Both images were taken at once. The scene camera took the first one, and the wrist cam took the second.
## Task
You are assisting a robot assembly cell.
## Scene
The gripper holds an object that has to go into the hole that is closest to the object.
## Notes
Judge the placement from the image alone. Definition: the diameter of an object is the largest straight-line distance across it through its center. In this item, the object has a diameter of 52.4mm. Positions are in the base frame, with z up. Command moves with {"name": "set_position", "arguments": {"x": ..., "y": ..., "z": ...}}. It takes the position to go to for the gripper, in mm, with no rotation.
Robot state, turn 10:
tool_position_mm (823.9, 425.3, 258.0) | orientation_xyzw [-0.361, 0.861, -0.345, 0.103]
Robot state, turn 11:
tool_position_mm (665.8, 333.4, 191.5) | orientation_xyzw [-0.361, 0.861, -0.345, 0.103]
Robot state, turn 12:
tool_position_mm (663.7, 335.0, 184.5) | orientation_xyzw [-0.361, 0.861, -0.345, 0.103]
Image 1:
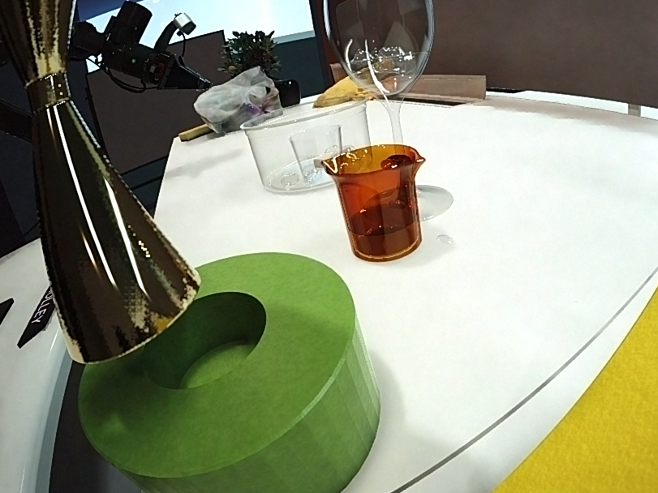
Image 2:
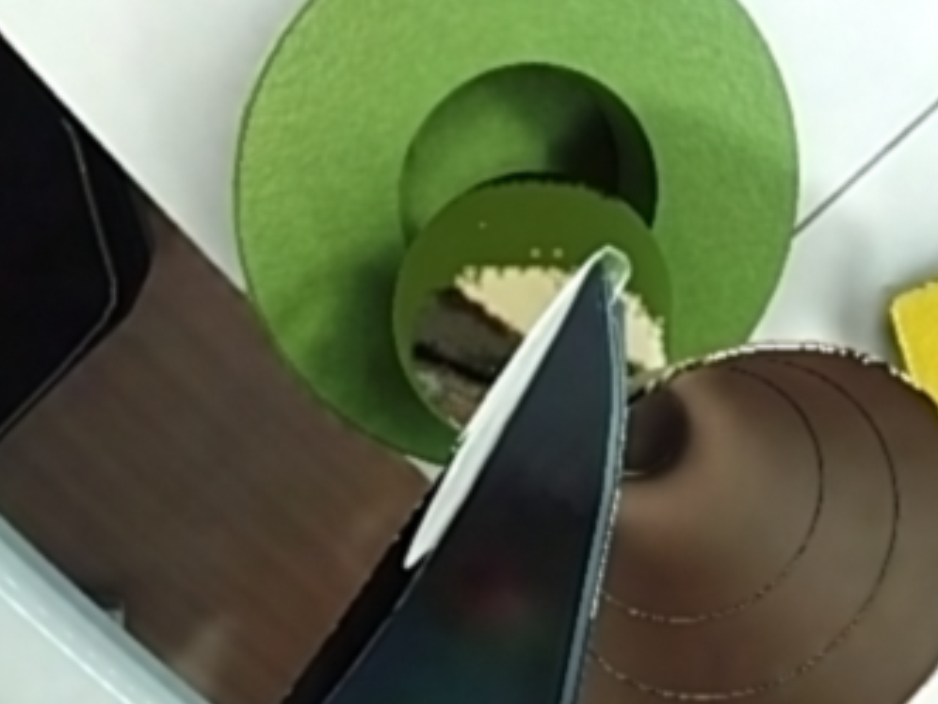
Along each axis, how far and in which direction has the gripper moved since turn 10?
(-160.2, -90.3, -73.5)
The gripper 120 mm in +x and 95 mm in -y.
{"name": "set_position", "arguments": {"x": 783.7, "y": 240.0, "z": 184.5}}
